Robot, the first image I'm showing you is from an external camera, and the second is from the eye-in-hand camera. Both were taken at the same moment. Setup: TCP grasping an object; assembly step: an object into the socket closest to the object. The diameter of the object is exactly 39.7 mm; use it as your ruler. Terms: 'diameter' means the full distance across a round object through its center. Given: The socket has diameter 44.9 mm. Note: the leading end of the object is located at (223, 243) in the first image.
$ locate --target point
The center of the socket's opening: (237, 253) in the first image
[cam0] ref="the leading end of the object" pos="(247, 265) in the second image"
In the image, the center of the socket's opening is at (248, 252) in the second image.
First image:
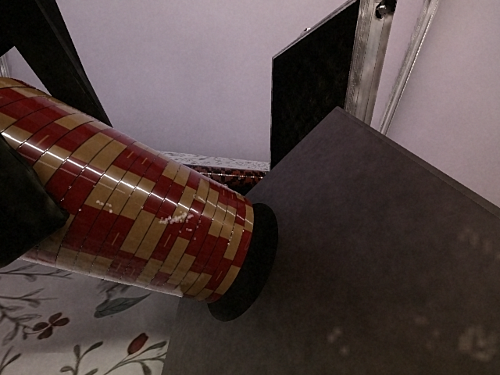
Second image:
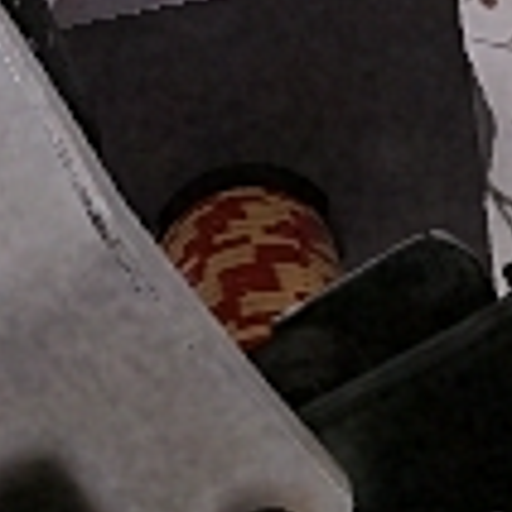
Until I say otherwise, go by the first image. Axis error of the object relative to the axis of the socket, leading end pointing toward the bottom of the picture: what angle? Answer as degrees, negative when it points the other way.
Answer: -3

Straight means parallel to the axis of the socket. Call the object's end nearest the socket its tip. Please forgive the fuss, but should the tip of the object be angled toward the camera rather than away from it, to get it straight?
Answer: No

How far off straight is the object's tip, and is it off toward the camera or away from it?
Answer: 2°, toward the camera
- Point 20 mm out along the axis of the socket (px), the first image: (192, 233)
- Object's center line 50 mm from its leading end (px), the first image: (69, 185)
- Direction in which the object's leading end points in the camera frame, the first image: [0.81, 0.44, 0.39]
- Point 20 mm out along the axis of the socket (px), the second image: (255, 295)
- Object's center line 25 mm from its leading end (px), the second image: (259, 329)
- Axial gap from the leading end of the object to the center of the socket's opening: 7 mm
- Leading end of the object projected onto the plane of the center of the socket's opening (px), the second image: (244, 250)
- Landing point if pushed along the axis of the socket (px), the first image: (238, 250)
